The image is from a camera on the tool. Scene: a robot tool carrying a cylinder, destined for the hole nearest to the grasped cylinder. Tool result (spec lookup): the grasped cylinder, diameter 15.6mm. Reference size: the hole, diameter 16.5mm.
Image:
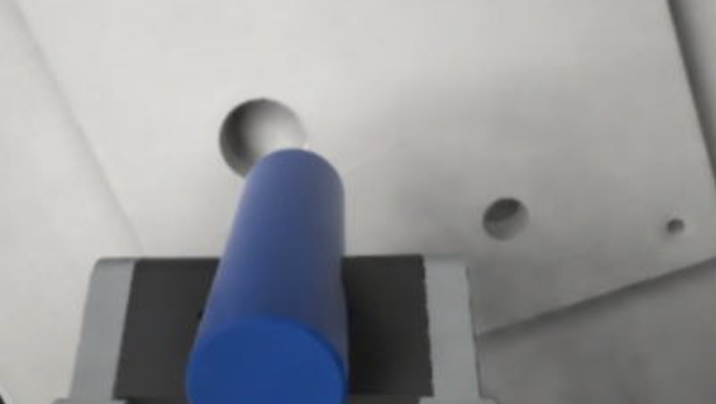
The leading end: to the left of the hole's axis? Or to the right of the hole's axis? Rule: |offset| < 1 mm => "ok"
right
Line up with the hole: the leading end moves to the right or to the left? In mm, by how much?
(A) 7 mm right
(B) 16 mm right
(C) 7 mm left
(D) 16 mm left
C
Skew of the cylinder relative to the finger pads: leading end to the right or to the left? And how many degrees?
0°
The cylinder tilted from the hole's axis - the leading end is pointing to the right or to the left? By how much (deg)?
0°
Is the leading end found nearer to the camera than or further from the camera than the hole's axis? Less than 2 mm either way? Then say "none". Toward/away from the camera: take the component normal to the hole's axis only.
nearer
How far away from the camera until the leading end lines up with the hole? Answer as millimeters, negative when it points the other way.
3
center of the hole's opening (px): (263, 141)
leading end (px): (293, 195)
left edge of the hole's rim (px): (220, 132)
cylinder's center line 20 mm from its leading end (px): (285, 253)
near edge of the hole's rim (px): (271, 100)
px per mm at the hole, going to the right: 5.3
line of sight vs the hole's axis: 19°
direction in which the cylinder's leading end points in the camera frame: [0.03, -0.31, 0.95]
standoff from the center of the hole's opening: 30 mm
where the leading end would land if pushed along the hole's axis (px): (302, 135)
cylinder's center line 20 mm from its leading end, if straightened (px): (285, 253)
